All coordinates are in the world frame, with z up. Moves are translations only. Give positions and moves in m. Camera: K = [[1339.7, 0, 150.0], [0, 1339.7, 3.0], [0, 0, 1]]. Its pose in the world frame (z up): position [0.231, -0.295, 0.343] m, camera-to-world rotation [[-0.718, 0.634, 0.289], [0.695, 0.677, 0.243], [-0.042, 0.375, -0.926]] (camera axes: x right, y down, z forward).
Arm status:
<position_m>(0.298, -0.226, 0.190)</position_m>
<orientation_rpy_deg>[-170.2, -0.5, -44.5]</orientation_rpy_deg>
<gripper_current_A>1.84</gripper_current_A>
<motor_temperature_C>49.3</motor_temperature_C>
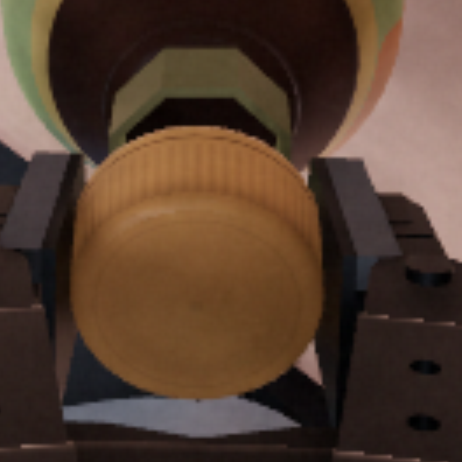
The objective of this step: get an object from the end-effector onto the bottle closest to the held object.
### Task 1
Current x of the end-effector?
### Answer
0.298 m
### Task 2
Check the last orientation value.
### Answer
[-170.2, -0.5, -44.5]
